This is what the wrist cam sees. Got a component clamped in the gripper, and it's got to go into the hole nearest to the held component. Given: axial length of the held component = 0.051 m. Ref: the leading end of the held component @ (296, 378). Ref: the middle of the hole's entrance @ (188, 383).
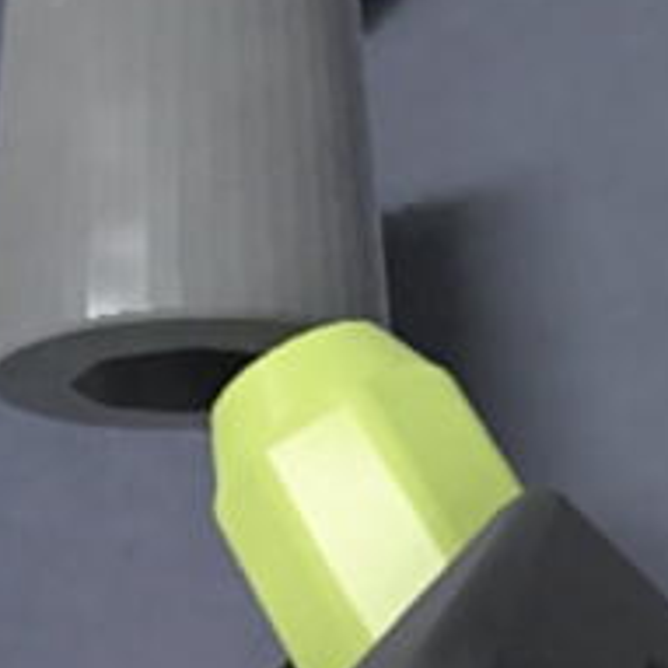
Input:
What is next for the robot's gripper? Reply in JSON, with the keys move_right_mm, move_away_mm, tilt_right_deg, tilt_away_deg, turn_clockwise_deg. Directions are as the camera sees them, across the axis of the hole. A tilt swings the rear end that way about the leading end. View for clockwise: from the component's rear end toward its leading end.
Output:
{"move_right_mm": -8.3, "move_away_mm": 13.7, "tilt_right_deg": -24, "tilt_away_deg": 10, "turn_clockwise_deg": 0}
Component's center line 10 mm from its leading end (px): (365, 496)
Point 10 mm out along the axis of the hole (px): (193, 501)
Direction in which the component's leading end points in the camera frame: [-0.48, -0.80, 0.36]
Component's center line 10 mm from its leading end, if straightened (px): (306, 518)
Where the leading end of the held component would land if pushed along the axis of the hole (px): (293, 326)
